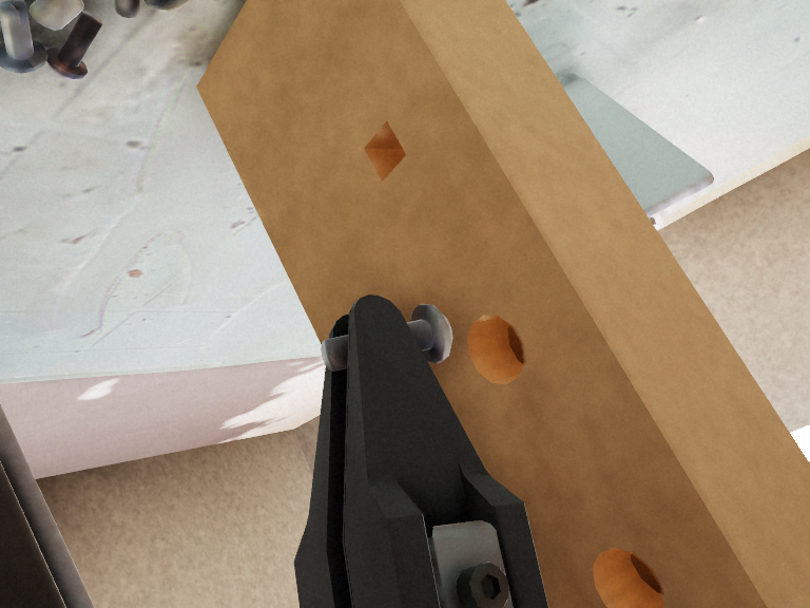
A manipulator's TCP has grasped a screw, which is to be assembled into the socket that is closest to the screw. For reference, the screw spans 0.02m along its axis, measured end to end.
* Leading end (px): (440, 331)
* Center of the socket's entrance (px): (494, 349)
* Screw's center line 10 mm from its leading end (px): (387, 342)
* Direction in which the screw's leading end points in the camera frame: [0.82, -0.16, 0.55]
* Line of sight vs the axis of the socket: 39°
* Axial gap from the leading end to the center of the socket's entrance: 12.5 mm
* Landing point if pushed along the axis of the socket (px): (489, 320)
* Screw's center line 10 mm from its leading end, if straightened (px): (396, 340)
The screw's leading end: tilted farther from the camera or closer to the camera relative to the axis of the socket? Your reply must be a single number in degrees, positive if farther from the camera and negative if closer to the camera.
-12
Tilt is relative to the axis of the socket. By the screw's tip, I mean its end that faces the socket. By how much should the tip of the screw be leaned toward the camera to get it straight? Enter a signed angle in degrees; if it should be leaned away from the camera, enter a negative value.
-12°
